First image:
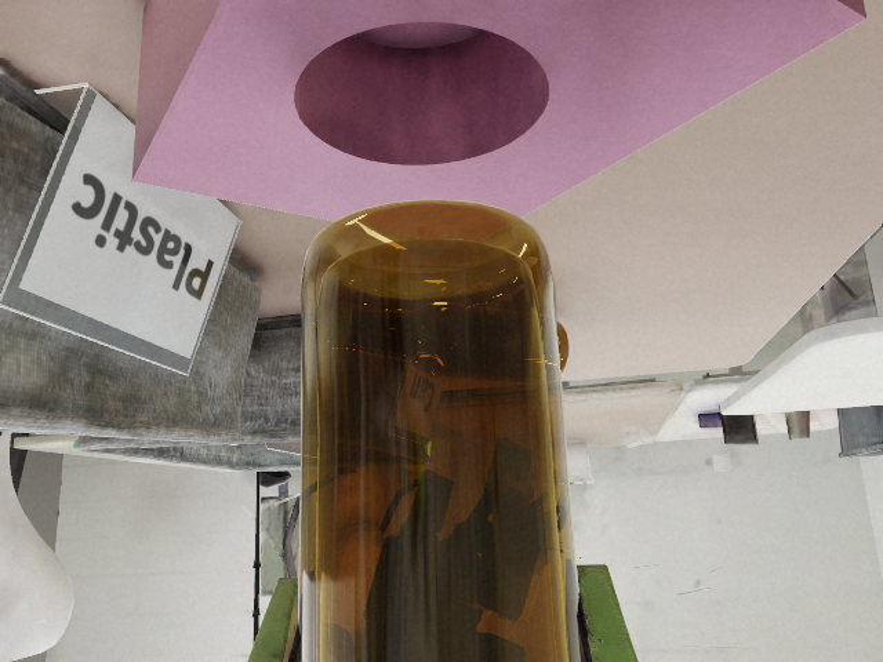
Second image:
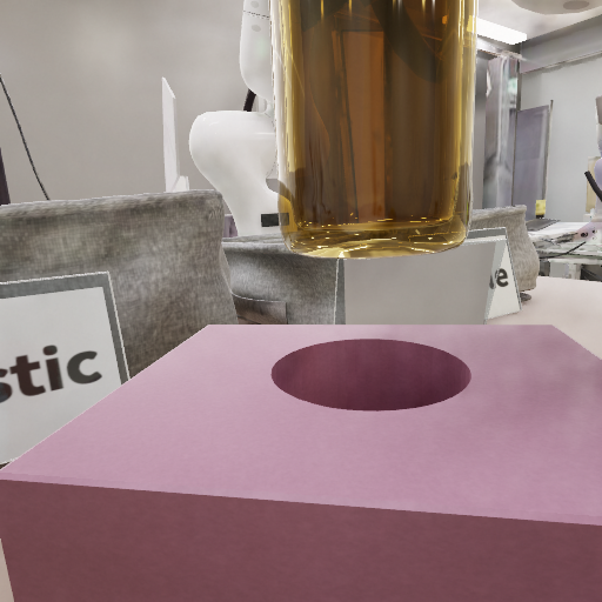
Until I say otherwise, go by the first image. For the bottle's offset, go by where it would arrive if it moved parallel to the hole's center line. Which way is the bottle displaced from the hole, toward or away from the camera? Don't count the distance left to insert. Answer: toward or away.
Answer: toward
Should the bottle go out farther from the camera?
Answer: Yes
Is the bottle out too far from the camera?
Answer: No
